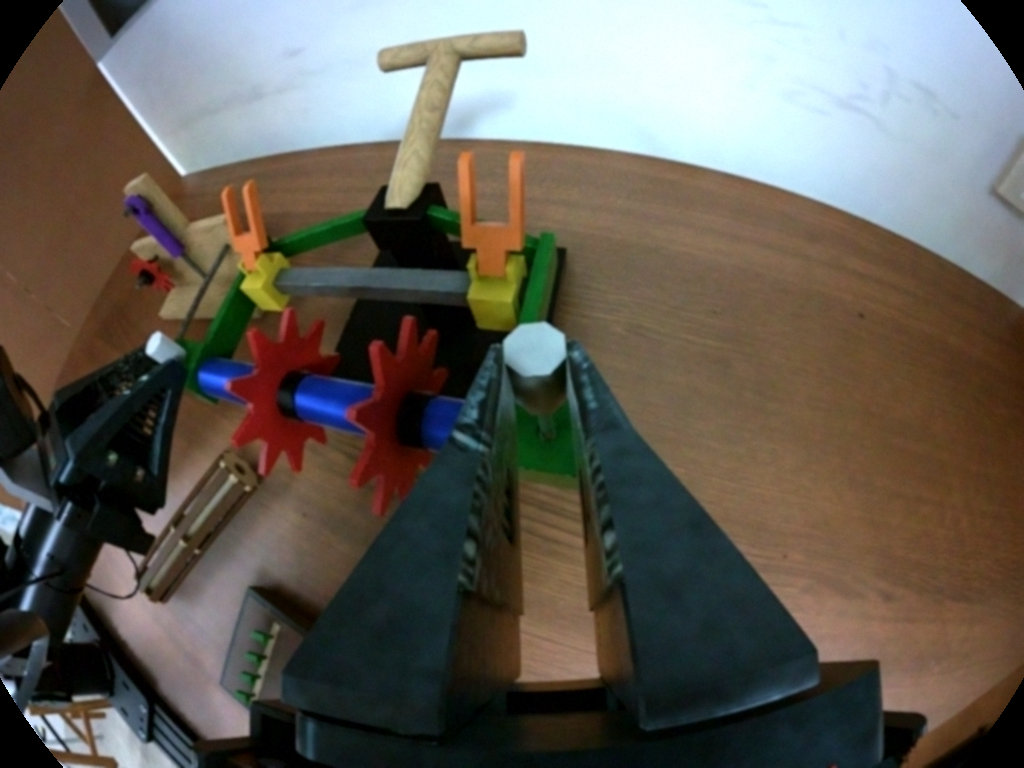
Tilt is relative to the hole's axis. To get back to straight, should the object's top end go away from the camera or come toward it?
Toward

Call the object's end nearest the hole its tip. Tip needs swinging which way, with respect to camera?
Away from the camera.
